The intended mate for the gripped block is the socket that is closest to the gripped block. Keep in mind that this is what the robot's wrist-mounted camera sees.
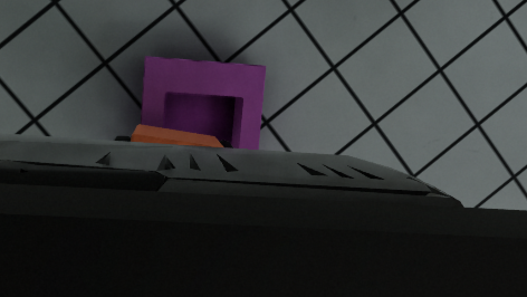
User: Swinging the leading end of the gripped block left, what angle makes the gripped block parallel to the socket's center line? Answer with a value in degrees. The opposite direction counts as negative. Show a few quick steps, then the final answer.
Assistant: Leading end at (170, 167)
10 mm back along its center line: (171, 172)
If it were straight, that would be at (171, 173)
The difference has a component of 0.6 px left
At about 2.43 px/mm, that's 0.6 / 2.43 = 0.2 mm
Its back end leans asin(0.2 / 10) = 1° that way, so its leading end points right
So: 1
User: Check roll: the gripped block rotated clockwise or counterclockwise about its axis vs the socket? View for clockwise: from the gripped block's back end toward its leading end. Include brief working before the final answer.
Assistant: Across its leading end, its midline runs from (131, 161) to (209, 173)
Matched to the socket, that would run from (130, 165) to (210, 170)
So it's rolled about 5° clockwise
So: Clockwise
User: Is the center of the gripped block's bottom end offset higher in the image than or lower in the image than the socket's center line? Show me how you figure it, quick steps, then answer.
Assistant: Leading end at (170, 167), socket at (201, 132)
Gap along the axis ≈ 10.6 mm
Pushed straight in, it lands at (169, 162)
Its miss has a component of 29.4 px down in the image
Scale that way ≈ 2.16 px/mm
Offset = 29.4 / 2.16 = 13.6 mm
So: Lower
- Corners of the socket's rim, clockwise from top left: (165, 91), (243, 97), (237, 172), (159, 168)
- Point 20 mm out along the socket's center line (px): (206, 139)
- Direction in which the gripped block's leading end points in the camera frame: [-0.07, -0.09, 0.99]
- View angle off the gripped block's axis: 12 degrees
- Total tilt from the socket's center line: 2 degrees
